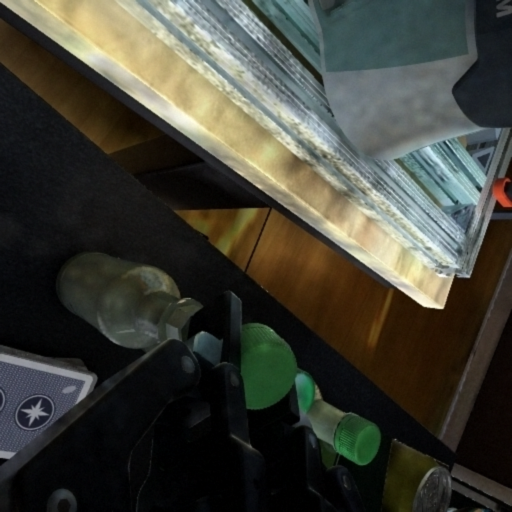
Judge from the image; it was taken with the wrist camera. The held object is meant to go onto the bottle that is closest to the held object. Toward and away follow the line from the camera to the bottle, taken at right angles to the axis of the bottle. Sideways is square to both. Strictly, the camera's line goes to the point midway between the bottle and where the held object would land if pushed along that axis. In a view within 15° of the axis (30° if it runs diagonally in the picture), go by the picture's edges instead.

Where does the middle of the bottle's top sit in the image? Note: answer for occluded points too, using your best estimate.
(198, 333)

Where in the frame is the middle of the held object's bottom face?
(248, 355)

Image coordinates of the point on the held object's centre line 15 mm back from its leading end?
(263, 376)

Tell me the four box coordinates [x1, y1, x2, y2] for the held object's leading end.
[214, 323, 280, 386]

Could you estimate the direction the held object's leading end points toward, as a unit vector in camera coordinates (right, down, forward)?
[-0.37, -0.28, 0.89]

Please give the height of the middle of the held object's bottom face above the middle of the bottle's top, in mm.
37 mm

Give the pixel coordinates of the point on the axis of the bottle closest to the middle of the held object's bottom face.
(248, 355)

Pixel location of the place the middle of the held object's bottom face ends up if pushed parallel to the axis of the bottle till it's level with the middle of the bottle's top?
(198, 333)

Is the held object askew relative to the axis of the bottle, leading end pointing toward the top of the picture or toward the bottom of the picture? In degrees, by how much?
Up, 16°

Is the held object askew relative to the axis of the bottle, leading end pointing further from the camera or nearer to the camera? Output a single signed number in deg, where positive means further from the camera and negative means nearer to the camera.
8

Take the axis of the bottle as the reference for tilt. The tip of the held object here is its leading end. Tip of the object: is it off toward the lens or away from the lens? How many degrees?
Away from the lens, 8°
